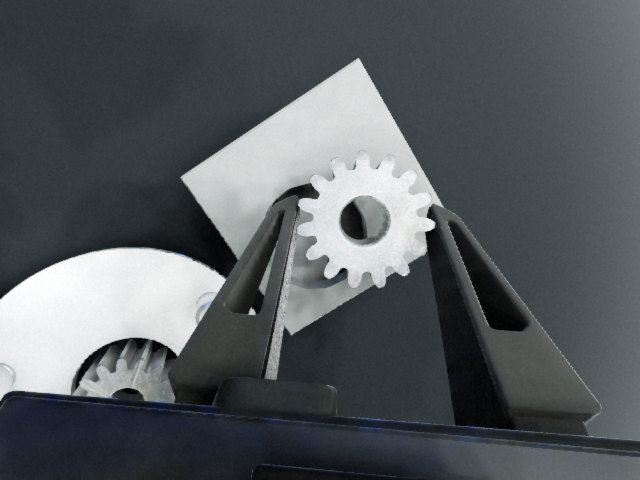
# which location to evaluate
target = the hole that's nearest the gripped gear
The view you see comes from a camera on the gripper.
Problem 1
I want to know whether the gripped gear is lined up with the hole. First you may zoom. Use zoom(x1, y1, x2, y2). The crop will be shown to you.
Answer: zoom(230, 50, 590, 410)
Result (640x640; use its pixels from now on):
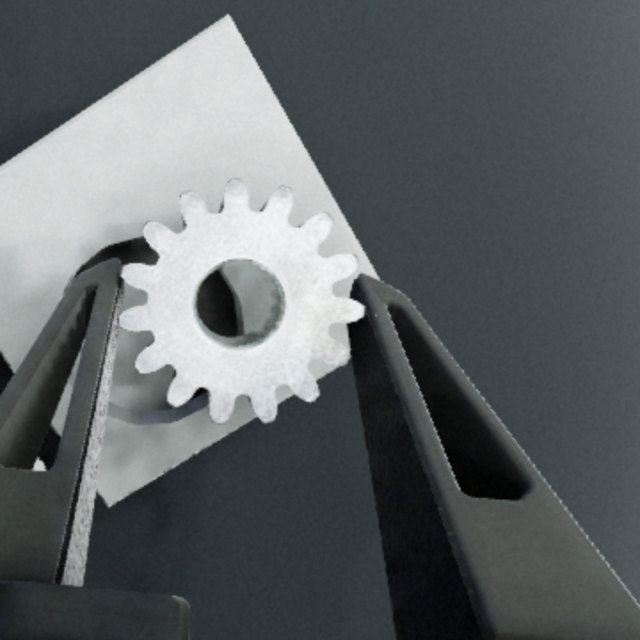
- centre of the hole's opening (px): [149, 333]
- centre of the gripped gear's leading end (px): [231, 302]
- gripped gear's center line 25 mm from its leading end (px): [239, 303]
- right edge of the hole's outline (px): [245, 333]
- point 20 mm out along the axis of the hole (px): [150, 349]
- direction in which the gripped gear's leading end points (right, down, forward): [0.06, -0.07, 1.00]
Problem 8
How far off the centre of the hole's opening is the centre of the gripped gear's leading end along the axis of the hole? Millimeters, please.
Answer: Can't tell exactly from nearly end-on: about 15 to 31 mm. A look from the side would settle it.
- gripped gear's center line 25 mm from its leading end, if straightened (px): [251, 319]
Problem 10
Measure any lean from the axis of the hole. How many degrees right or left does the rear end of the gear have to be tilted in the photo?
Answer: 5° right.
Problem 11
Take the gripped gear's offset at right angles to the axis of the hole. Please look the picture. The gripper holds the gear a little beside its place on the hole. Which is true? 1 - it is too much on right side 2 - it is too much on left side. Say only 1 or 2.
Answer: 1
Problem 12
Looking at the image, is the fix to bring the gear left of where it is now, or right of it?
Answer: The fix is to bring it left.
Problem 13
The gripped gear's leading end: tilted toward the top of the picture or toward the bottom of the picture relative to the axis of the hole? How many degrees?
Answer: down, 6°
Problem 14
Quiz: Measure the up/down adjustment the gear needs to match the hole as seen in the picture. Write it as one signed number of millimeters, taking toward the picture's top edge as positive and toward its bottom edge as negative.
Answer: -9.4 mm
